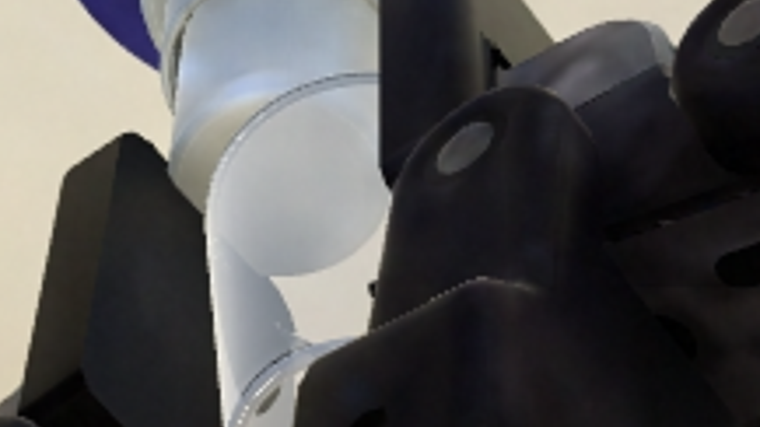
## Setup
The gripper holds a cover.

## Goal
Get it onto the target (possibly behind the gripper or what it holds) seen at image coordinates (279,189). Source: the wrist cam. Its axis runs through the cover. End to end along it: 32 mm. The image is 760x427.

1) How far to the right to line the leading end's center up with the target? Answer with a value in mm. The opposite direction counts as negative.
-7
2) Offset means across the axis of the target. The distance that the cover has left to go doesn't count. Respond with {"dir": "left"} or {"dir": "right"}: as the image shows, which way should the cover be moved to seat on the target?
{"dir": "left"}
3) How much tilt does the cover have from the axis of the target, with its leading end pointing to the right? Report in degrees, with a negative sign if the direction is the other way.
1.3
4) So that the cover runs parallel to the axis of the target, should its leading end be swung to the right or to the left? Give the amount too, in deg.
Left, 1.3°
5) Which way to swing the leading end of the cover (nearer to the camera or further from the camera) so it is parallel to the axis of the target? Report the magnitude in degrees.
Nearer, 4.5°
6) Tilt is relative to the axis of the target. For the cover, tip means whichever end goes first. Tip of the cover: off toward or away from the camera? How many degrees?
Away, 4.5°
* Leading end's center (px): (373, 219)
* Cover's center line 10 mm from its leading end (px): (371, 288)
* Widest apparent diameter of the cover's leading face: 338 px
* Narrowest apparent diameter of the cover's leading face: 291 px
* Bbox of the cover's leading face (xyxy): [205, 68, 543, 362]
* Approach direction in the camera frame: [0.01, -0.48, 0.88]
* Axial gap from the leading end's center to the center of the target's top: 3 mm
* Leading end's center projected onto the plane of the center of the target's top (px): (373, 194)
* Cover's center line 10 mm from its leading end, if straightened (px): (374, 297)
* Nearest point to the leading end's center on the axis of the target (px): (277, 215)
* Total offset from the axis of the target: 7 mm
